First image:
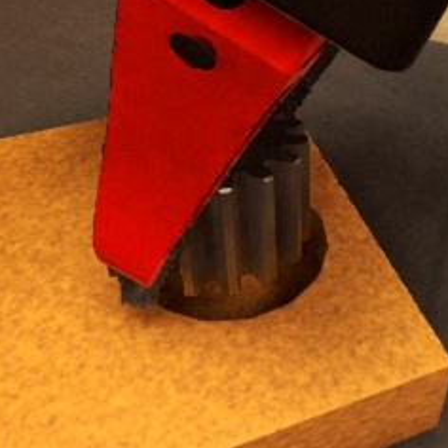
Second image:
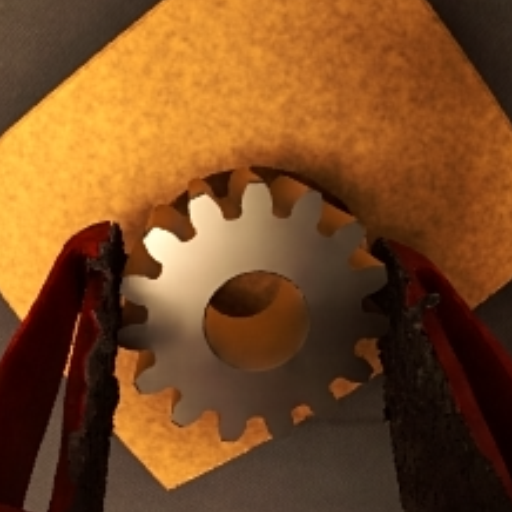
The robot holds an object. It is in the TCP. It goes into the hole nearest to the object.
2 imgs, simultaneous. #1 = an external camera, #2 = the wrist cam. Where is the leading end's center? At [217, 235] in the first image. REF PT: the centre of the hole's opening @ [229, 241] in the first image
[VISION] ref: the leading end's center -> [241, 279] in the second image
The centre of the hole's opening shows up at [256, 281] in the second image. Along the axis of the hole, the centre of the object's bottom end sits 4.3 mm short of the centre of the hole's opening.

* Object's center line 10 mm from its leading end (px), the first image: [213, 198]
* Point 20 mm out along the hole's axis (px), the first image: [224, 177]
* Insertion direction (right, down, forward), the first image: [-0.06, 0.74, 0.67]
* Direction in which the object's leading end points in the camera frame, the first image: [-0.03, 0.85, 0.53]
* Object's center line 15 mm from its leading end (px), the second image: [249, 302]
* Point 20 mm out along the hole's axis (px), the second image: [250, 320]
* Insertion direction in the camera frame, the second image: [0.15, -0.08, 0.98]
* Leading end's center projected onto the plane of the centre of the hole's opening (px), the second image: [242, 272]
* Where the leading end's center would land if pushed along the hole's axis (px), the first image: [218, 248]
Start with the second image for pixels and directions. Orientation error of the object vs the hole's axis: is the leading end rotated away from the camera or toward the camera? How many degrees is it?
Away, 5°
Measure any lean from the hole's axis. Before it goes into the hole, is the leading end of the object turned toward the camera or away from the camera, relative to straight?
away
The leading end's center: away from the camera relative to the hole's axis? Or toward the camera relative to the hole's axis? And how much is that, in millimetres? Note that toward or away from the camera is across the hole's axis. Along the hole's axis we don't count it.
Toward, 1 mm
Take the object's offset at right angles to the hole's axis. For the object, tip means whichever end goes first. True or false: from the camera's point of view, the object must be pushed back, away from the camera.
True
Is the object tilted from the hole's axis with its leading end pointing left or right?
Left
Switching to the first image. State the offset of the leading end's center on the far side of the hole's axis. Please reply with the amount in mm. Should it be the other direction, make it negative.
-2
